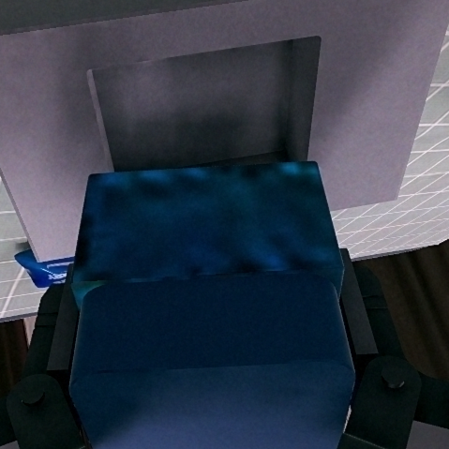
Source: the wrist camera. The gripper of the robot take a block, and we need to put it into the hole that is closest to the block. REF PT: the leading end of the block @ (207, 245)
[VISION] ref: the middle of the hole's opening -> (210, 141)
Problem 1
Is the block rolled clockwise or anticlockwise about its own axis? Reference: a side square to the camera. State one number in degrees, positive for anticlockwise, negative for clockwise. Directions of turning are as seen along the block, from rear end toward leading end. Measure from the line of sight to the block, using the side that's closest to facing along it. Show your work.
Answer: Across its leading end, its midline runs from (106, 251) to (310, 239)
Square to the camera, that would run from (106, 249) to (309, 241)
So it's rolled about 1° anticlockwise
Answer: 1

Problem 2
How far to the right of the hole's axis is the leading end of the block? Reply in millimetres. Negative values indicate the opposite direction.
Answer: -8.7

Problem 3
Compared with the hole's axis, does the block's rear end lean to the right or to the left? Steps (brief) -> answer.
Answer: Leading end at (207, 245)
50 mm back along its center line: (214, 392)
If it were straight, that would be at (244, 397)
The difference has a component of 27.4 px to the left
At about 3.97 px/mm, that's 27.4 / 3.97 = 6.9 mm
Its rear end leans asin(6.9 / 50) = 8° that way, so its leading end points to the right
Answer: Left

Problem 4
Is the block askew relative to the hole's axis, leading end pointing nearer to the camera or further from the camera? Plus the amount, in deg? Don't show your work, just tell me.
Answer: Further, 6°

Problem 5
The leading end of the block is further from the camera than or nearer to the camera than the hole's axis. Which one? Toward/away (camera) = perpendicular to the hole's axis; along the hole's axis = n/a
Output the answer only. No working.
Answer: Further

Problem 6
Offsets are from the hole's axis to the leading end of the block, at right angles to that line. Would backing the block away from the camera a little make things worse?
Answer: Yes
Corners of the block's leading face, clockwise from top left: (87, 173), (318, 159), (303, 302), (121, 312)
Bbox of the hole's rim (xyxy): [85, 34, 321, 226]
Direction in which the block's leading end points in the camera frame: [-0.03, -0.70, 0.72]
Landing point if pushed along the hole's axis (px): (195, 193)
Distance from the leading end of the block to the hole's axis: 22.6 mm
